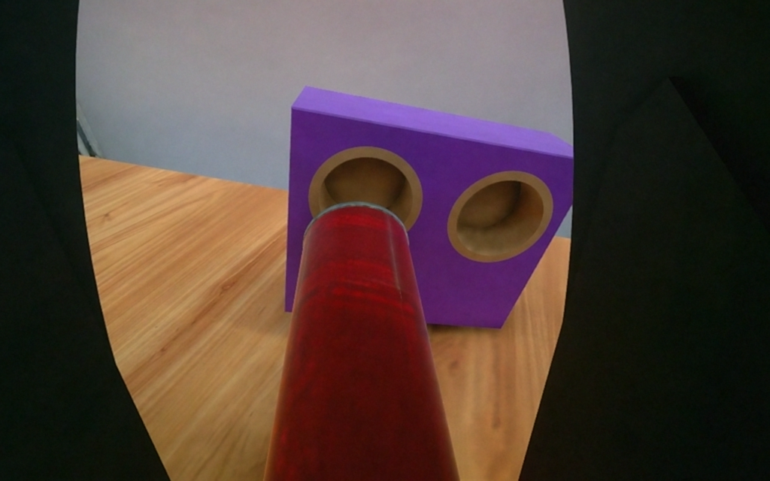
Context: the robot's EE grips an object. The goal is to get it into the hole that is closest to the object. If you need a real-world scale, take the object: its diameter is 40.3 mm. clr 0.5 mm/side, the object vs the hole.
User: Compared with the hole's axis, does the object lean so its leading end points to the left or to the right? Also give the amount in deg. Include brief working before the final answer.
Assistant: Leading end at (356, 245)
50 mm back along its center line: (359, 362)
If it were straight, that would be at (356, 354)
The difference has a component of 2.4 px to the right
At about 3.75 px/mm, that's 2.4 / 3.75 = 0.6 mm
Its back end leans asin(0.6 / 50) = 1° that way, so its leading end points to the left
Answer: left, 1 degree
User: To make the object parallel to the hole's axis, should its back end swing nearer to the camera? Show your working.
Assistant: If it were straight, the object would be seen about 35° from end-on
It's seen about 39° from end-on
Its back end leans 39 - 35 = 4° further from the camera, so its leading end points nearer to the camera
Answer: yes
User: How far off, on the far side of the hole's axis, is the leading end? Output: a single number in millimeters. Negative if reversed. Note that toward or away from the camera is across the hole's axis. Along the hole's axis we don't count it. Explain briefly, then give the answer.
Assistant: Leading end at (356, 245), hole at (366, 202)
Gap along the axis ≈ 24.5 mm
Pushed straight in, it lands at (356, 213)
Its miss has a component of 11.4 px further from the camera
Scale that way ≈ 1.97 px/mm
Offset = 11.4 / 1.97 = 5.8 mm
Answer: 5.8
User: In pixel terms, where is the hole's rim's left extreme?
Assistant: (318, 203)
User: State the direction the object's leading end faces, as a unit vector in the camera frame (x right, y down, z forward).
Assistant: [-0.08, -0.62, 0.78]
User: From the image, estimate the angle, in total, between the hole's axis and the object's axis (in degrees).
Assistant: 4 degrees
